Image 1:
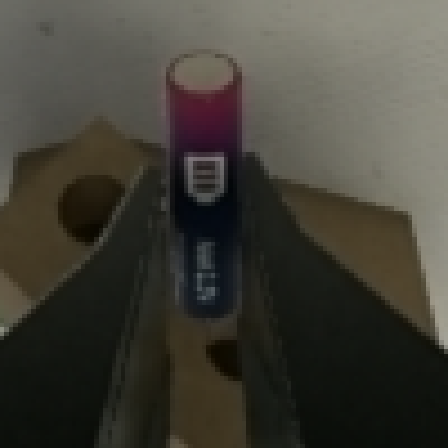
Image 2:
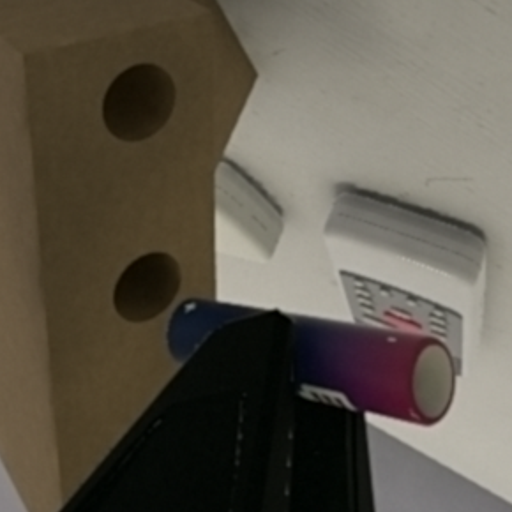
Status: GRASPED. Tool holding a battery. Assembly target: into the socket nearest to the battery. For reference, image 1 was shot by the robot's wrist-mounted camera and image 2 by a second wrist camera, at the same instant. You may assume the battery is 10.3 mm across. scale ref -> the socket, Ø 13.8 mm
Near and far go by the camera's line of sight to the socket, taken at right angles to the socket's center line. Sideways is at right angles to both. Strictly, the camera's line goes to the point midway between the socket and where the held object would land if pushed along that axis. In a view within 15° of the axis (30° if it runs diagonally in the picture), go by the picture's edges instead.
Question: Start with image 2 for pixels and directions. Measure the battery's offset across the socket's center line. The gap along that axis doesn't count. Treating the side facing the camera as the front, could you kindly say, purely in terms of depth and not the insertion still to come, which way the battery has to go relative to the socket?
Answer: Toward the back
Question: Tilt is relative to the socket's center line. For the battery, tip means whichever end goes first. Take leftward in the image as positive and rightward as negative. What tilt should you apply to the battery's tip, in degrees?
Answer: -23°
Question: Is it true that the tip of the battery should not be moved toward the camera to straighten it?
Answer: No
